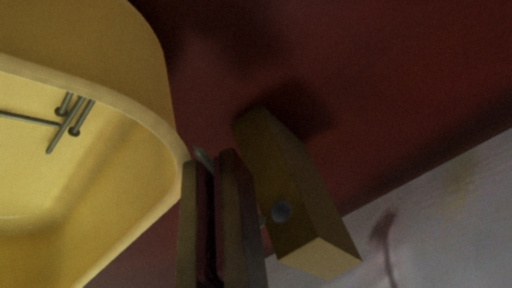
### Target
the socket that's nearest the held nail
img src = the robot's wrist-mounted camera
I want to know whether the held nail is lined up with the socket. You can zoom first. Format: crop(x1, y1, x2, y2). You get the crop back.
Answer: crop(200, 188, 300, 288)
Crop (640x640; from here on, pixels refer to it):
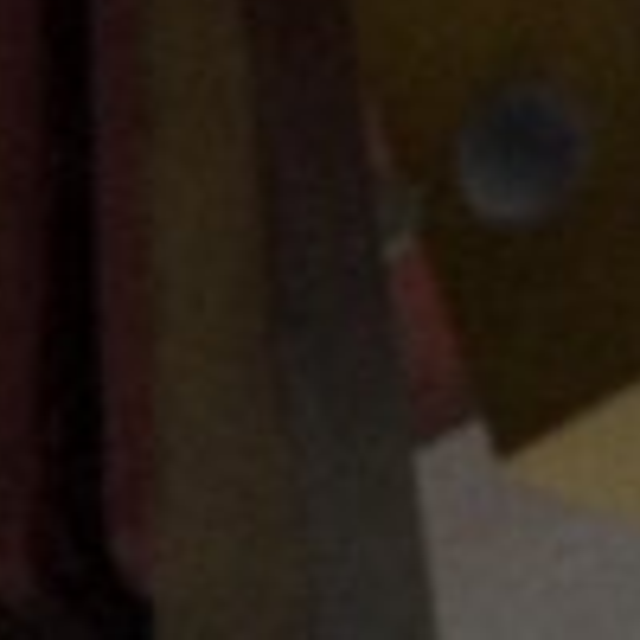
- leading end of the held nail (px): x=379, y=214
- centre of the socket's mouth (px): x=516, y=152
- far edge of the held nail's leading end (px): x=344, y=194
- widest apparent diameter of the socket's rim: 134 px
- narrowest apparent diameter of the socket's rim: 110 px
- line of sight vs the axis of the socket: 34 deg
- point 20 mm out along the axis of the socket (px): x=361, y=63
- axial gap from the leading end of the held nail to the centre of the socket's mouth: 12.6 mm
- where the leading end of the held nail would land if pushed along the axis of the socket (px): x=477, y=262
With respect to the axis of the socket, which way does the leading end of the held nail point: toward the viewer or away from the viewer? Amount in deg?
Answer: Can't tell exactly from this view: somewhere between 3 deg toward and 28 deg away. A closer look or another angle would help.
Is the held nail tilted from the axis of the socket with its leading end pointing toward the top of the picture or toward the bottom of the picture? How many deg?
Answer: Unclear from this view: somewhere between 0 deg and 32 deg down. A closer look or another angle would help.
